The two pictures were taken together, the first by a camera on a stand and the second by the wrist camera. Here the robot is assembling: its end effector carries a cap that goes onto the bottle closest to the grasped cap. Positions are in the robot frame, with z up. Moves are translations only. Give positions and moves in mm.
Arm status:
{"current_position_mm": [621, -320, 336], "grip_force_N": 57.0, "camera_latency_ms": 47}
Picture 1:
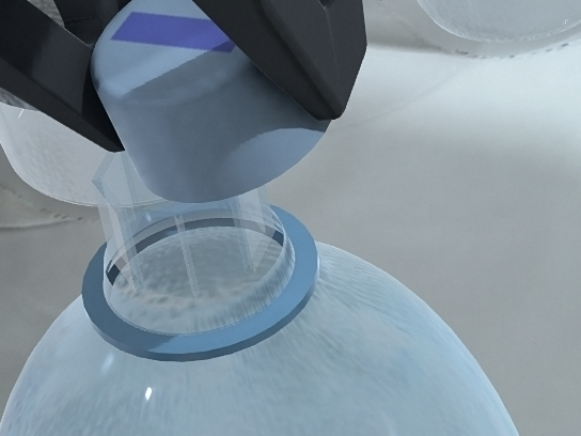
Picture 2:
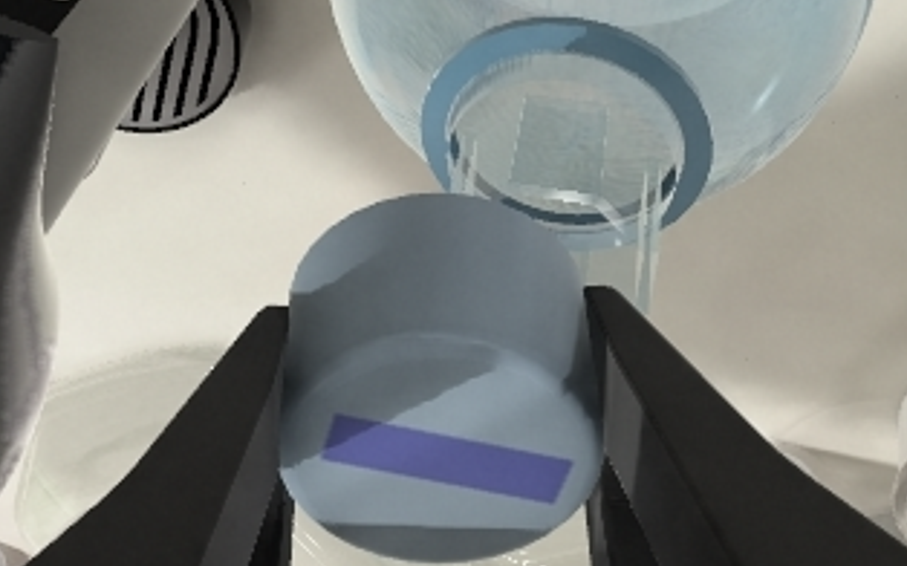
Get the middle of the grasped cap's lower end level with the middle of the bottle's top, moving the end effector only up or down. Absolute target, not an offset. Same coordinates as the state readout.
[621, -320, 329]
